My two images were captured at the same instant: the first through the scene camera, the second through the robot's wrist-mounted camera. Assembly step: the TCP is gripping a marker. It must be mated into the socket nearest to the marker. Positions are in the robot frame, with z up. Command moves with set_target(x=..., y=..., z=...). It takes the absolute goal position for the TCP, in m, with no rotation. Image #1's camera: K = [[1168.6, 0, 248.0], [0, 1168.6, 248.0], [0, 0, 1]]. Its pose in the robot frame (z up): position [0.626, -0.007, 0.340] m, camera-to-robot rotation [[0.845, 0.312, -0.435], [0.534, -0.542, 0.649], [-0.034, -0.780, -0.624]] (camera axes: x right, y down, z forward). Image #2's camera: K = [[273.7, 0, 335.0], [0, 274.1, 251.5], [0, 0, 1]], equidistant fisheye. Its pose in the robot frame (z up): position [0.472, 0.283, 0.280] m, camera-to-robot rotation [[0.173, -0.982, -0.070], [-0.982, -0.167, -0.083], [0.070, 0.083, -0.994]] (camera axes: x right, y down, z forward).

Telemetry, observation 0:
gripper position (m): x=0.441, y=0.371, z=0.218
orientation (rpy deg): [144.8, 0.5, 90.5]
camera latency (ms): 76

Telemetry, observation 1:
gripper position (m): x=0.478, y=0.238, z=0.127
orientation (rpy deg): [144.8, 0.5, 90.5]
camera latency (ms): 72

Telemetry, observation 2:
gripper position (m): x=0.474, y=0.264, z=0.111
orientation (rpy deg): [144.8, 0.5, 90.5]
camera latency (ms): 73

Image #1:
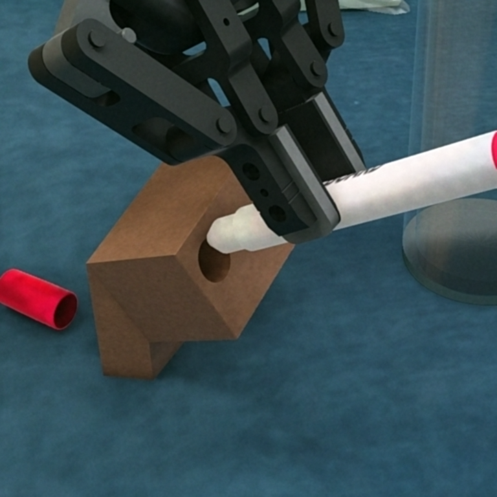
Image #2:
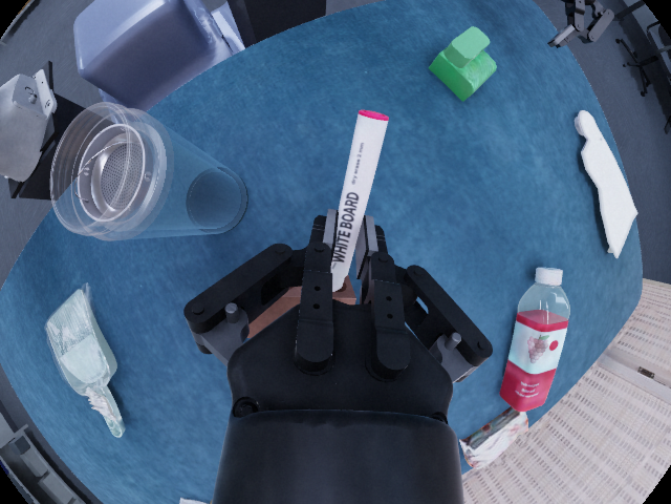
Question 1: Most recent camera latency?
73 ms
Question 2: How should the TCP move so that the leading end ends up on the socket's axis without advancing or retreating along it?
set_target(x=0.477, y=0.261, z=0.105)
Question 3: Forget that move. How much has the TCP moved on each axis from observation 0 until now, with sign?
x=0.033, y=-0.107, z=-0.107
